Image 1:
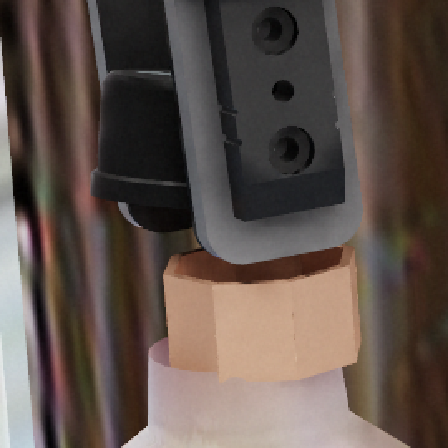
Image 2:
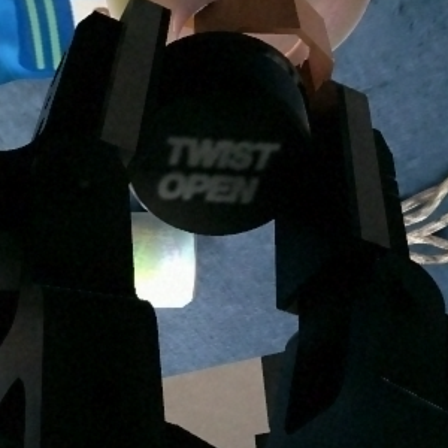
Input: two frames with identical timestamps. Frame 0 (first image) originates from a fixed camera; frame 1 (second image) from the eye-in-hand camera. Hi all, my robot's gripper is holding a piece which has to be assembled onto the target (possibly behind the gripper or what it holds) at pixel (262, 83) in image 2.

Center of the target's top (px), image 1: [259, 260]
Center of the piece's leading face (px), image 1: [208, 200]
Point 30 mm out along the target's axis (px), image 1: [244, 45]
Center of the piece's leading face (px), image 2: [216, 113]
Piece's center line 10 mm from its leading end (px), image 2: [219, 144]
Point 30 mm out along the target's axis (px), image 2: [281, 205]
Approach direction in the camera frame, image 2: [-0.04, -0.70, 0.72]
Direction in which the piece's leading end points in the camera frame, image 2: [-0.02, -0.55, 0.83]
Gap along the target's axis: 7.5 mm
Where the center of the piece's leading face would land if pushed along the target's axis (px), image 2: [214, 86]
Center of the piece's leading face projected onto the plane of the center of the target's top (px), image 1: [211, 252]

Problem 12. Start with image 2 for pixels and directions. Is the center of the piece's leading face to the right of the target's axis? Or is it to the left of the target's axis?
Left

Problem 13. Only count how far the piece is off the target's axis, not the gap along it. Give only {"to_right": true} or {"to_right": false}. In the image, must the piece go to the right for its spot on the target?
{"to_right": true}

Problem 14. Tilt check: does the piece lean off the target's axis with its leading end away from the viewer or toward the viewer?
Away

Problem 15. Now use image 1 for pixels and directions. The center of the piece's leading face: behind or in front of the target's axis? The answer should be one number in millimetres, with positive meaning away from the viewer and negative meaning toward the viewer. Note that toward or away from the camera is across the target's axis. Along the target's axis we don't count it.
6.3

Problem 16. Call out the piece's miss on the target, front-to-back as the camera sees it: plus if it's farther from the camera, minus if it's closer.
+6.3 mm
